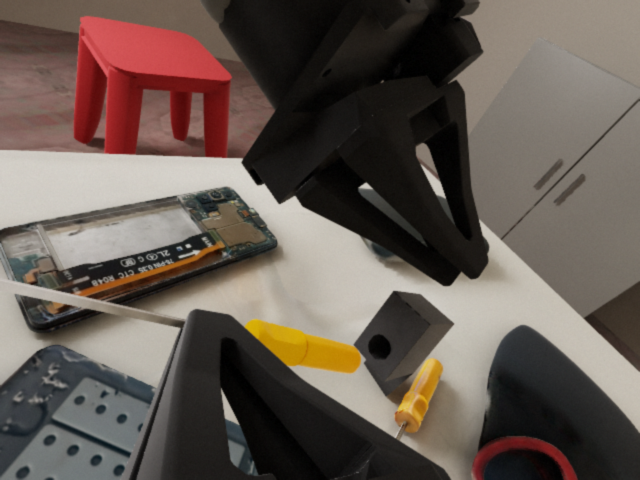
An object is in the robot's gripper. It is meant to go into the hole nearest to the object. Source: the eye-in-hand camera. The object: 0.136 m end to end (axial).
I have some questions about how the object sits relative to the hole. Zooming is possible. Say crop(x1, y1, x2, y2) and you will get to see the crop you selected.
crop(260, 290, 430, 460)
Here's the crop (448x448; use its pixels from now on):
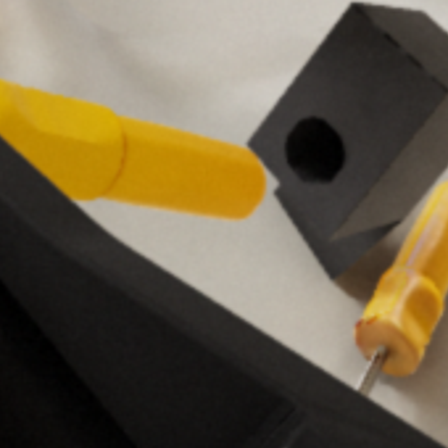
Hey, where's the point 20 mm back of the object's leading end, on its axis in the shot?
(153, 166)
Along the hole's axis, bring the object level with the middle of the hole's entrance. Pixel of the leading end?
(337, 170)
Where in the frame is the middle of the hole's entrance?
(314, 151)
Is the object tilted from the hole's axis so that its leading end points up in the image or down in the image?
Down
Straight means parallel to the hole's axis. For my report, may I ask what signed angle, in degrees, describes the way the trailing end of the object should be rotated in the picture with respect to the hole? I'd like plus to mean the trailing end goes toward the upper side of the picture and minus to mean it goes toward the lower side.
-14°
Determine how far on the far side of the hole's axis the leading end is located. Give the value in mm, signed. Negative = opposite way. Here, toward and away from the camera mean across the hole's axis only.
-4
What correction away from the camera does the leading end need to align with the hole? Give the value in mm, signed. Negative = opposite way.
4
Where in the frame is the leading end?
(246, 185)
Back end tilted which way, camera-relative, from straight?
Away from the camera.
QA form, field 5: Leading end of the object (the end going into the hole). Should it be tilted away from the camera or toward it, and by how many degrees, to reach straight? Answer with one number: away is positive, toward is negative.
8°
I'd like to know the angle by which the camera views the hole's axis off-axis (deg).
30
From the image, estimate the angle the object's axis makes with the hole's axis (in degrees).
16
